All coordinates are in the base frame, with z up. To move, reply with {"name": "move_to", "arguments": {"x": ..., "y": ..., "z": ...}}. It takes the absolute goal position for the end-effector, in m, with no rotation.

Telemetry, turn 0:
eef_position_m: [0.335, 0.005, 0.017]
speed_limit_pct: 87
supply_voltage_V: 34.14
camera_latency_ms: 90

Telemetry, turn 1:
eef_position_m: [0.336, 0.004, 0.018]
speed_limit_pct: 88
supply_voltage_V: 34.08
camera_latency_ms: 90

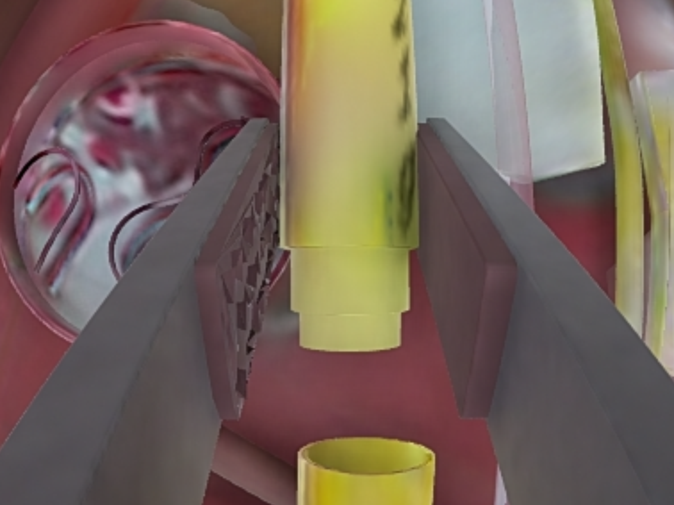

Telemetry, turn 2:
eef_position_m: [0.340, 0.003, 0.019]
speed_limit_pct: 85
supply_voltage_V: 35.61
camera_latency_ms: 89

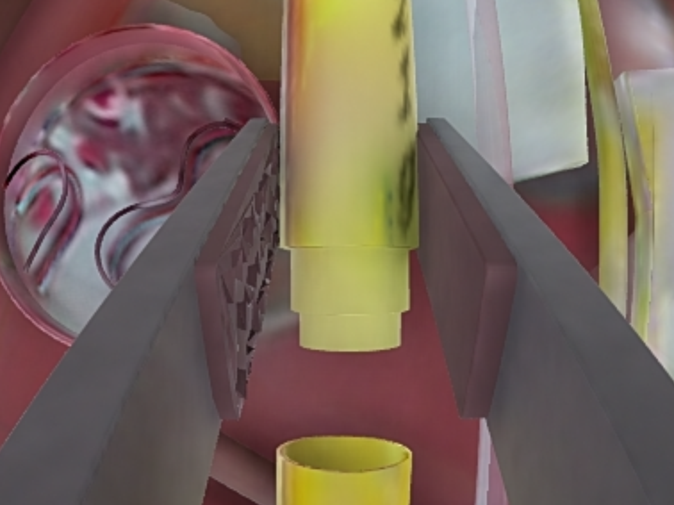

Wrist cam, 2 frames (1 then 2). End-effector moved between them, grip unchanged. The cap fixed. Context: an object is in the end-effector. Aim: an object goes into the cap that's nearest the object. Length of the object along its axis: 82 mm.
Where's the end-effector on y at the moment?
0.003
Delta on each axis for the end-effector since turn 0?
[0.005, -0.002, 0.002]
